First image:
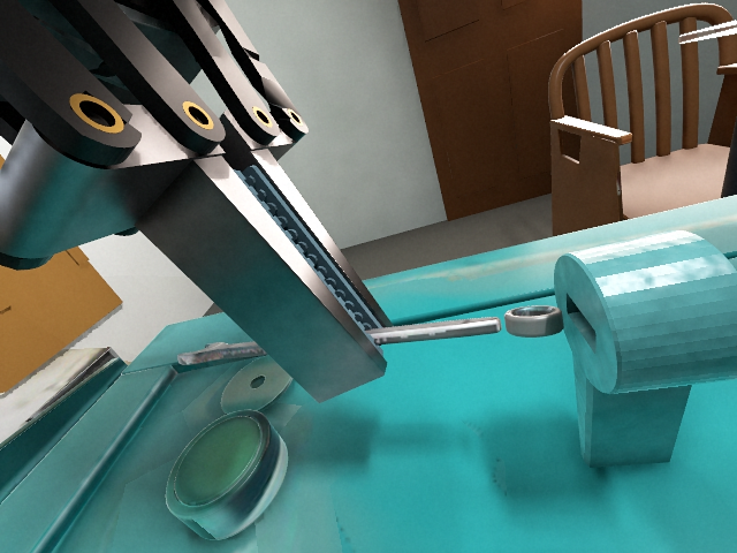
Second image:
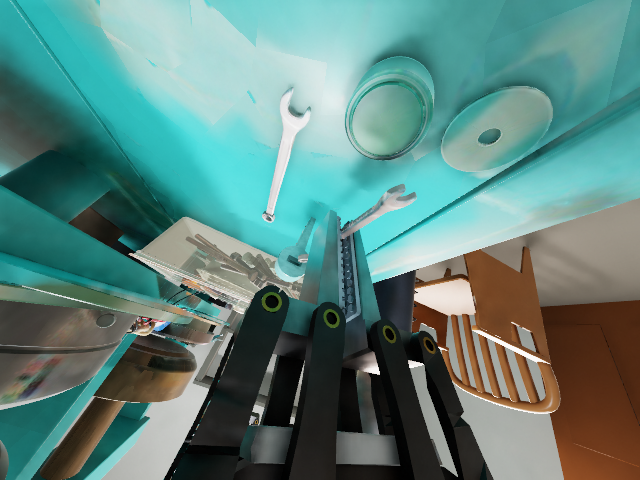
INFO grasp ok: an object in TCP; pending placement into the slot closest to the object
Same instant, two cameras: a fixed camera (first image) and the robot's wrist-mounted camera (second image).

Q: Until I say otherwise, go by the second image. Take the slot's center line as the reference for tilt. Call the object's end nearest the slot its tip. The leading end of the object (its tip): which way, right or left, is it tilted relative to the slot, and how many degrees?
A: Left, 4°
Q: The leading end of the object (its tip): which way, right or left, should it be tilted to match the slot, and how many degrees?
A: Right, 4°
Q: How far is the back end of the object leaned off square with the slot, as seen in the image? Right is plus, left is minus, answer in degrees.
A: 4°
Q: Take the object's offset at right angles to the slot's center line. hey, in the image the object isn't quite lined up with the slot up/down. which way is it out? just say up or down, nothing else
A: up
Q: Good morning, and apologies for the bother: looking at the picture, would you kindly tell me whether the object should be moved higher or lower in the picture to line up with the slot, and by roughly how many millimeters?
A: Lower, by 1 mm
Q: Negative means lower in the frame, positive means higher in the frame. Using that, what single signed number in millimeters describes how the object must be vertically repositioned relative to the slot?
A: -1 mm
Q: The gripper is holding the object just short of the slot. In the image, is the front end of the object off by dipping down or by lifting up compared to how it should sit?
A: up
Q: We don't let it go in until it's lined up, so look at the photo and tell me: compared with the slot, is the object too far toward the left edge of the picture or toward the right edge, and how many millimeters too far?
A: Toward the right edge, 7 mm
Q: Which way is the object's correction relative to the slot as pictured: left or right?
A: Left
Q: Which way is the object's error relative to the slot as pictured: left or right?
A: Right
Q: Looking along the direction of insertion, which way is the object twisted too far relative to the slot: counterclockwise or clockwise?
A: counterclockwise
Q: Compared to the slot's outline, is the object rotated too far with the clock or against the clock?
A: against
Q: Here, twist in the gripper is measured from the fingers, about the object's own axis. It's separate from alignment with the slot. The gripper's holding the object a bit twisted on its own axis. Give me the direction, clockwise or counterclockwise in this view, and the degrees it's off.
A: Counterclockwise, 18°
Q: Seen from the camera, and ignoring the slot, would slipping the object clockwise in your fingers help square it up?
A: Yes
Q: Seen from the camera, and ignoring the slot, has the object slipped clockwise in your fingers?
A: No
